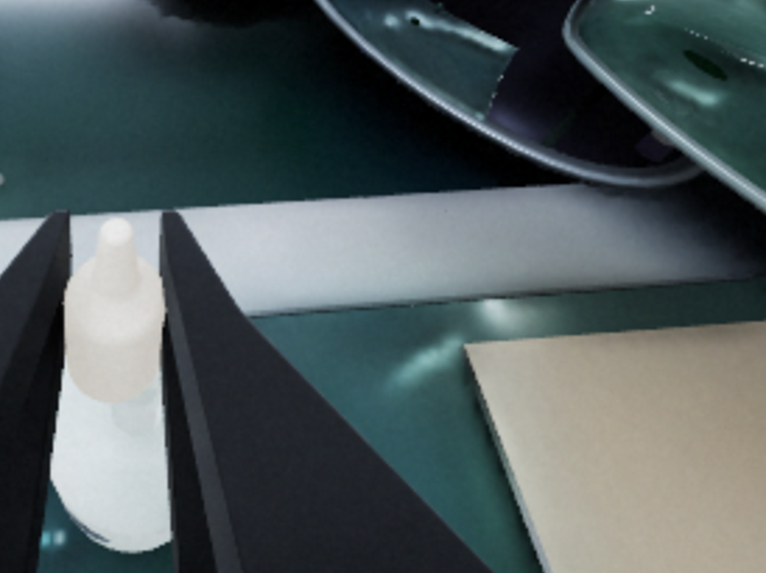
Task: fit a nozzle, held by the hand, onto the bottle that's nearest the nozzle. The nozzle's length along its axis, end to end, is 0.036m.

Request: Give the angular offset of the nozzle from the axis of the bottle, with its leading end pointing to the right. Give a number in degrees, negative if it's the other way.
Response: -2
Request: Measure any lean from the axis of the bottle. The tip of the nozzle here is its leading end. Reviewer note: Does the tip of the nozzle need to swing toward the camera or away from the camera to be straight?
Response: The tip needs to swing 8° away from the camera.
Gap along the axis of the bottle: 23 mm
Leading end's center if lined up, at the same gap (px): (135, 343)
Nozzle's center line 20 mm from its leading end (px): (112, 289)
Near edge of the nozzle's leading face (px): (117, 403)
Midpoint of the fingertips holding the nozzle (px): (115, 236)
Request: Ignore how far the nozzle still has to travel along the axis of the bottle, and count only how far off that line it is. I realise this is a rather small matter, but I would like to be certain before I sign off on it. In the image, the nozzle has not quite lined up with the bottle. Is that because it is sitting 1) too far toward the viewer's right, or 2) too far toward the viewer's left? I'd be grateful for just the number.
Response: 2
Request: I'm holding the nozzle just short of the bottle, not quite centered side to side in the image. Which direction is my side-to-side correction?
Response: Rightward.
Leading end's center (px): (114, 351)
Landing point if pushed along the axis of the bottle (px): (118, 388)
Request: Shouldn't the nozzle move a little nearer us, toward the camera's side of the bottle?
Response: No
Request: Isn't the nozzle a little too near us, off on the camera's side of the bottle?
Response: Yes
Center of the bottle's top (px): (136, 381)
